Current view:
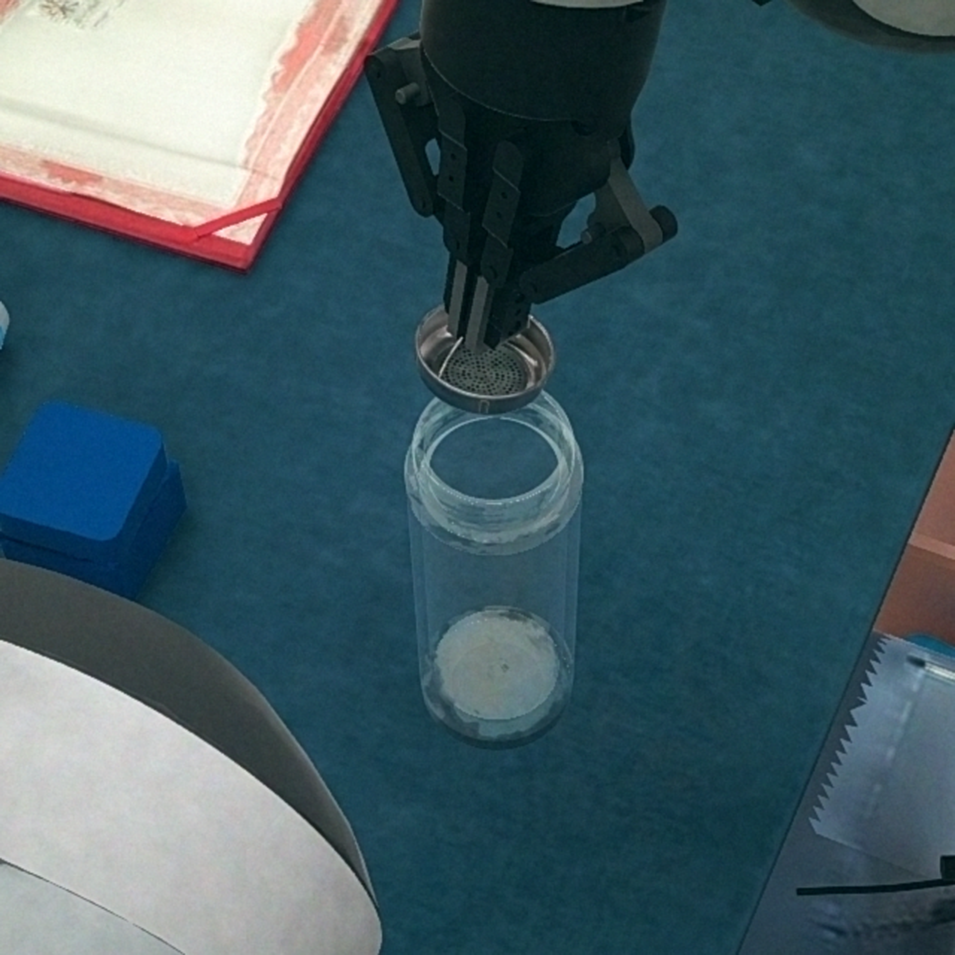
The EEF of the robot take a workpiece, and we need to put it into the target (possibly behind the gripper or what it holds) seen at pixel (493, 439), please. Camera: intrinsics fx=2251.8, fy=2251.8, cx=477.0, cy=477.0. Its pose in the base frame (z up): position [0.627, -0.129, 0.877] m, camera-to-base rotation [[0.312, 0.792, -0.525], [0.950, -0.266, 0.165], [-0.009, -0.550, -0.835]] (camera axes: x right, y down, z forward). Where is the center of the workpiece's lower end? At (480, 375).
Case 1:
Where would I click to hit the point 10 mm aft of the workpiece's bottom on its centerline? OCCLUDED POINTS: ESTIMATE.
(483, 356)
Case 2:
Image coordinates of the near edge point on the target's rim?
(494, 499)
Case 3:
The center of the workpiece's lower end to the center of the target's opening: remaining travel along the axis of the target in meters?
0.0157 m
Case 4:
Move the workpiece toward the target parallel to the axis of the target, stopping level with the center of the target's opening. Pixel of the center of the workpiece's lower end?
(480, 399)
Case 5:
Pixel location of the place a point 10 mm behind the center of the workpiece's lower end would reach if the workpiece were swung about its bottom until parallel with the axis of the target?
(479, 359)
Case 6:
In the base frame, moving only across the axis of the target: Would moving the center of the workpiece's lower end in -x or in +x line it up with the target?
+x
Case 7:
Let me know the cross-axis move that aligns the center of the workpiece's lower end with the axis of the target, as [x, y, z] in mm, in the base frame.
[18.5, -1.0, 0.0]
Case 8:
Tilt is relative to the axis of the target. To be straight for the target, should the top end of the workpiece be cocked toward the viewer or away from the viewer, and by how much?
Toward the viewer, 8°
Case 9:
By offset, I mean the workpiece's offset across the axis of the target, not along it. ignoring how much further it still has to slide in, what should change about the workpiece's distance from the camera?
make it closer
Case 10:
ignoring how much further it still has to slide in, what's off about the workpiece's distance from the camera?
it's too far
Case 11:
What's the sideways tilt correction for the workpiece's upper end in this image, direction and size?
Left, 8°
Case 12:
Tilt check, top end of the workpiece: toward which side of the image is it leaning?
Right
